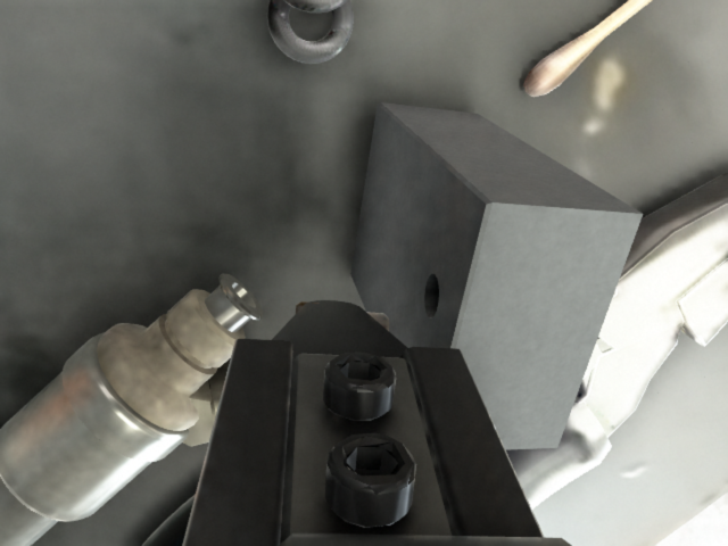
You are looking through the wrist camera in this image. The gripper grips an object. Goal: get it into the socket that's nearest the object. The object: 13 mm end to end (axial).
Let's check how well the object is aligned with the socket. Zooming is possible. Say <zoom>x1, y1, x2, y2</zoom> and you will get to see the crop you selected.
<zoom>320, 230, 510, 420</zoom>
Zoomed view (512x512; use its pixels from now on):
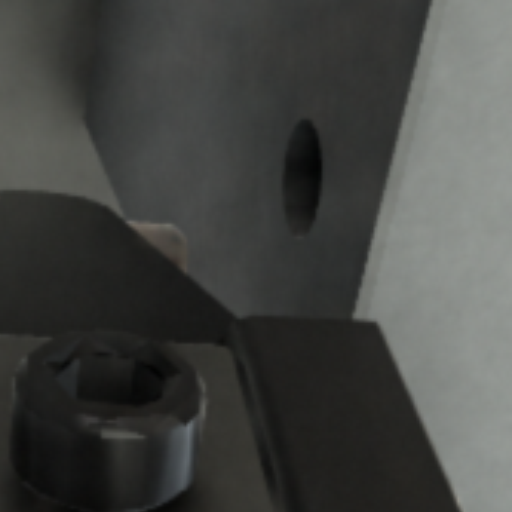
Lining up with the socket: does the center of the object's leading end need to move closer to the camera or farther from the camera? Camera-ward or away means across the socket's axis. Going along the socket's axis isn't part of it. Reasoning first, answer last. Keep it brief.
Leading end at (185, 263), socket at (301, 178)
Gap along the axis ≈ 2.8 mm
Pushed straight in, it lands at (236, 264)
Its miss has a component of 63.8 px farther from the camera
Scale that way ≈ 6.69 px/mm
Offset = 63.8 / 6.69 = 9.5 mm
So: closer
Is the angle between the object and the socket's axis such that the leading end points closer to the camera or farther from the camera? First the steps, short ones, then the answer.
If it were straight, the object would be seen about 73° from end-on
It's seen about 84° from end-on
Its back end leans 84 - 73 = 11° farther from the camera, so its leading end points closer to the camera
So: closer
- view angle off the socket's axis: 69°
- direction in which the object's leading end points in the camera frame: [1.00, 0.04, 0.05]
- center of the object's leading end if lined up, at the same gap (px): (246, 176)
